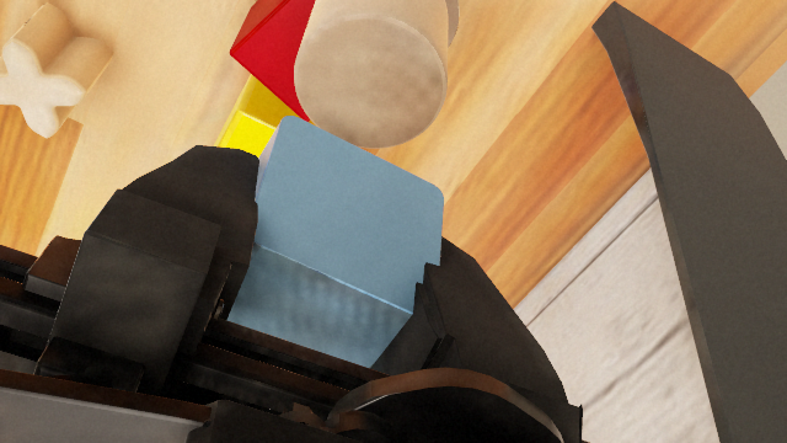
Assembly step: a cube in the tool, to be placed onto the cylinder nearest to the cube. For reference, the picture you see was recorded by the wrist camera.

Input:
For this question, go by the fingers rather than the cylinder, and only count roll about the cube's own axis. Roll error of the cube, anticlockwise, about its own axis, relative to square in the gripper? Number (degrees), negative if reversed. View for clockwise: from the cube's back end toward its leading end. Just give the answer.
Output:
-6
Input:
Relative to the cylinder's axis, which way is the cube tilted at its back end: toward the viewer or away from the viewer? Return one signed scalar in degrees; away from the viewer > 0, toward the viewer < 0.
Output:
6
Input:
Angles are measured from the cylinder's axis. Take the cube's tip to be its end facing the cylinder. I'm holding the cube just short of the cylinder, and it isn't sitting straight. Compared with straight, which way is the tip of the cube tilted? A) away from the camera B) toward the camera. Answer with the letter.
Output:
B
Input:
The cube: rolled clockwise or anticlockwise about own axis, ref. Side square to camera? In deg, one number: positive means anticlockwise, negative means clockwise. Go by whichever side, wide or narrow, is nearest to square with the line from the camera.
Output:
-17
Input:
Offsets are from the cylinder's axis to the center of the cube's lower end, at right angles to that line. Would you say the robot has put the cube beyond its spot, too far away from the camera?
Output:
Yes
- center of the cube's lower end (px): (328, 203)
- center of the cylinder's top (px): (369, 87)
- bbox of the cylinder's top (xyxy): [293, 15, 446, 151]
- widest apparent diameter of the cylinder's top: 153 px
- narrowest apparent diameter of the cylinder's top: 134 px
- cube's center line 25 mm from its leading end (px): (304, 314)
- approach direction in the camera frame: [0.07, -0.63, 0.77]
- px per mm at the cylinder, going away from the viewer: 4.7
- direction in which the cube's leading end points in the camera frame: [0.09, -0.70, 0.71]
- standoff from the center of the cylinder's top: 1.90 cm
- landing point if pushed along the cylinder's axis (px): (341, 144)
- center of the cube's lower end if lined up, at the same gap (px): (359, 145)
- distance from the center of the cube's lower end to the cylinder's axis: 1.39 cm
